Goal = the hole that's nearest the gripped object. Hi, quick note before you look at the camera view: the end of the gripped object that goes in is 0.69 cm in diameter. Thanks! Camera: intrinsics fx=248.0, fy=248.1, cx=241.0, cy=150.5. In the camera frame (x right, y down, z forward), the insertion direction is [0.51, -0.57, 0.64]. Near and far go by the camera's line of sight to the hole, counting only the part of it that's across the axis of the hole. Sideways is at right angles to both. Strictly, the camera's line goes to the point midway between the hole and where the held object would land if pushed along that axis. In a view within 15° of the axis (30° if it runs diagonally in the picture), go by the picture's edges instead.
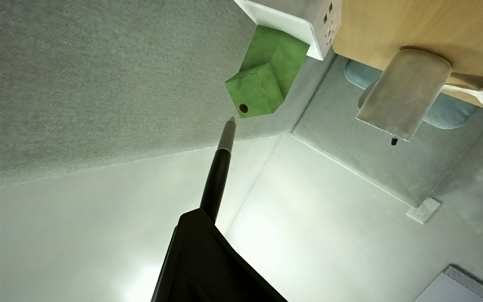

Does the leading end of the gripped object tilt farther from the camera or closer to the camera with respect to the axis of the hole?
Farther
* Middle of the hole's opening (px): (243, 108)
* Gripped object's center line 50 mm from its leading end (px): (226, 142)
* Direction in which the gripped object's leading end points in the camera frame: [0.08, -0.53, 0.84]
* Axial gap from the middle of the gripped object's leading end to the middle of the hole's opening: 16.8 mm
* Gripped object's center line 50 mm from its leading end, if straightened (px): (201, 145)
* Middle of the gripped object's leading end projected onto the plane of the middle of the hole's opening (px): (241, 109)
